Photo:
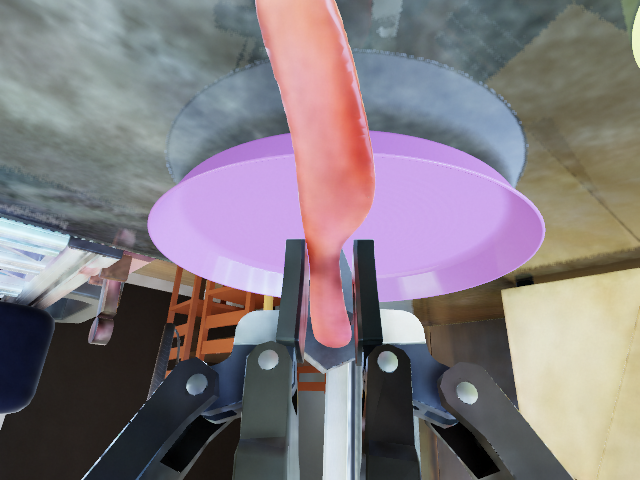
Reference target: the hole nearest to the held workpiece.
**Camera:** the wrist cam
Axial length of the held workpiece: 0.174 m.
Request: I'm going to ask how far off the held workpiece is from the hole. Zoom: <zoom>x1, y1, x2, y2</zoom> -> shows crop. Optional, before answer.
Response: <zoom>280, 270, 430, 420</zoom>
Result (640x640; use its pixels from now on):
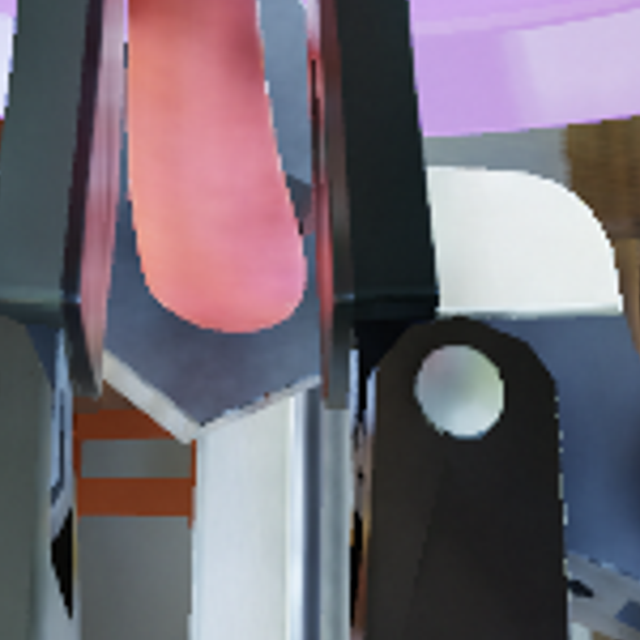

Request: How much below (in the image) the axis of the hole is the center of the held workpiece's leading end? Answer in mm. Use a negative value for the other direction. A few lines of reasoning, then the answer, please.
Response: Leading end at (226, 324), hole at (223, 199)
Gap along the axis ≈ 0.7 mm
Pushed straight in, it lands at (226, 324)
Its miss has a component of 125.6 px toward the bottom of the picture
Scale that way ≈ 8.04 px/mm
Offset = 125.6 / 8.04 = 15.6 mm
So: +15.6

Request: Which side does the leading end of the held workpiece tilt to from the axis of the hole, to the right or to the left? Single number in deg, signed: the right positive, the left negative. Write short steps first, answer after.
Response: Leading end at (226, 324)
50 mm back along its center line: (219, 132)
If it were straight, that would be at (266, 255)
The difference has a component of 43.6 px to the left
At about 10.21 px/mm, that's 43.6 / 10.21 = 4.3 mm
Its tail end leans asin(4.3 / 50) = 5° that way, so its leading end points to the right
So: +5

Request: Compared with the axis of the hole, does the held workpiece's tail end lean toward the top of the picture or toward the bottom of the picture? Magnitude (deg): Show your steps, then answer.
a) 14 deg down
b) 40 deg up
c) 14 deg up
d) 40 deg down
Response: Leading end at (226, 324)
50 mm back along its center line: (219, 132)
If it were straight, that would be at (266, 255)
The difference has a component of 126.7 px toward the top of the picture
At about 10.22 px/mm, that's 126.7 / 10.22 = 12.4 mm
Its tail end leans asin(12.4 / 50) = 14° that way, so its leading end points toward the bottom of the picture
So: c

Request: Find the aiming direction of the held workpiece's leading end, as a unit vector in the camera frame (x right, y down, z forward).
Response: [0.04, 0.60, 0.80]

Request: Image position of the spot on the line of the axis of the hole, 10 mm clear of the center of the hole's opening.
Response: (230, 182)

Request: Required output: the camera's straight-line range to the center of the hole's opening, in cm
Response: 21.4 cm

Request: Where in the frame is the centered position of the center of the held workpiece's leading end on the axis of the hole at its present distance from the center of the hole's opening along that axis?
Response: (224, 198)
